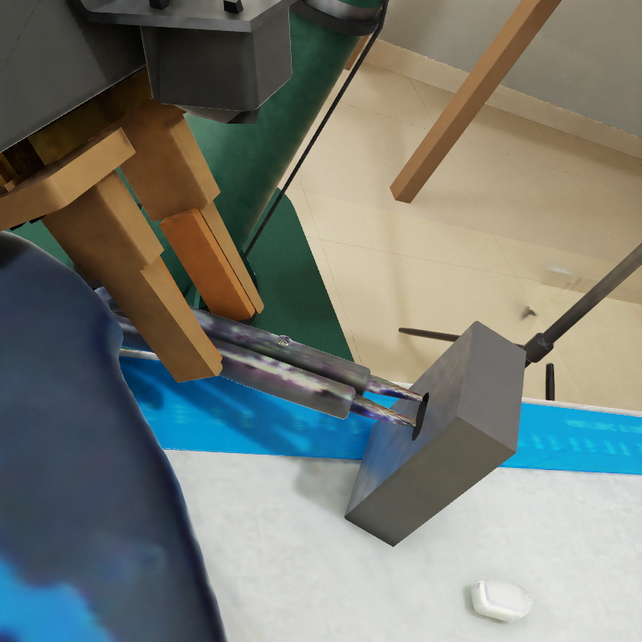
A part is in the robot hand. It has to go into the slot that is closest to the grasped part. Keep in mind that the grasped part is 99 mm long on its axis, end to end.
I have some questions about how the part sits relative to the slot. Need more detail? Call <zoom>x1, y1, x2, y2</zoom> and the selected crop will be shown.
<zoom>240, 250, 470, 480</zoom>
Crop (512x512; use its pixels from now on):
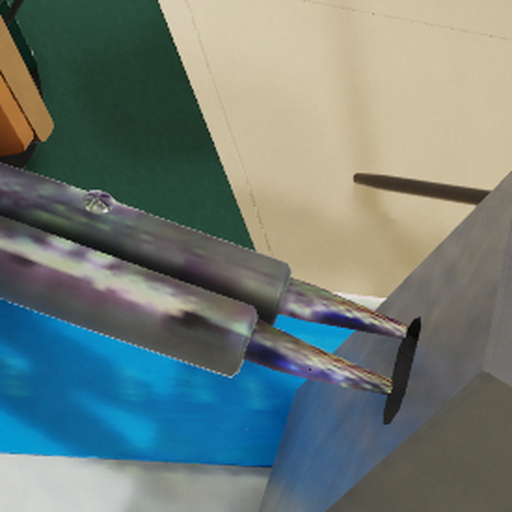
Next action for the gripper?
Swing the part's back end 13° toward the top of the picture and 13° nearer to the camera, pivoting on its leading end. Then slide it straight in.
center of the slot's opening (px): (401, 369)
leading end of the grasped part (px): (399, 360)
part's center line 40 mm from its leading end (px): (94, 255)
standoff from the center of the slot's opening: 0.8 mm
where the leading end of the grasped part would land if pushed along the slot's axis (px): (404, 363)
